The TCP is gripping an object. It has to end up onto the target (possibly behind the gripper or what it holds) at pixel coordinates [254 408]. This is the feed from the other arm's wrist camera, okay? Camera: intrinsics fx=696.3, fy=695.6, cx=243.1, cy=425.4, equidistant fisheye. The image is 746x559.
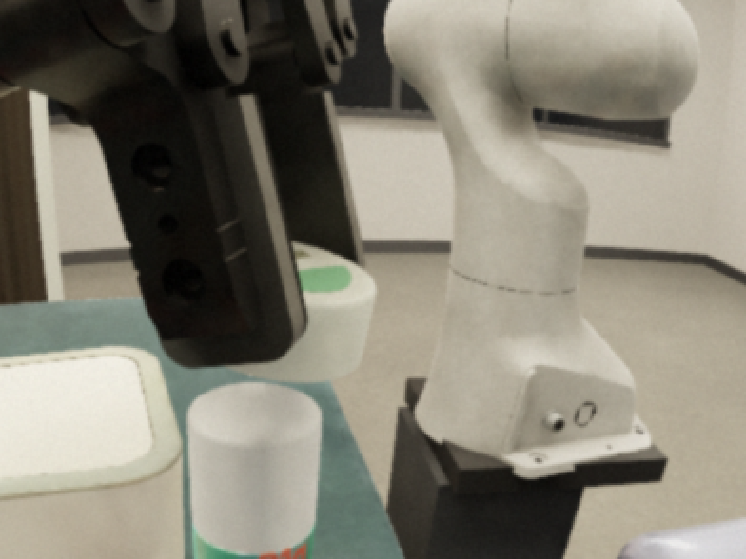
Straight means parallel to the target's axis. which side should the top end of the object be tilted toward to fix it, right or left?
left

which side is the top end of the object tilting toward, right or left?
right

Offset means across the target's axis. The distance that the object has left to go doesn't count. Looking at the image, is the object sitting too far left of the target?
No

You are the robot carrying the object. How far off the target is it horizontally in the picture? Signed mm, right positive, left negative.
+3.3 mm

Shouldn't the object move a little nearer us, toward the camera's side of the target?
Yes

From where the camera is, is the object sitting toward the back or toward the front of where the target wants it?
back

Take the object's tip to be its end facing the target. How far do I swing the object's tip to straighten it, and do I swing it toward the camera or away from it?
4°, toward the camera

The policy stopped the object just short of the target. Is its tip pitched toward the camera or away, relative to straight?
Its tip is pitched away from the camera.

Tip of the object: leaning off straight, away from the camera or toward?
Away
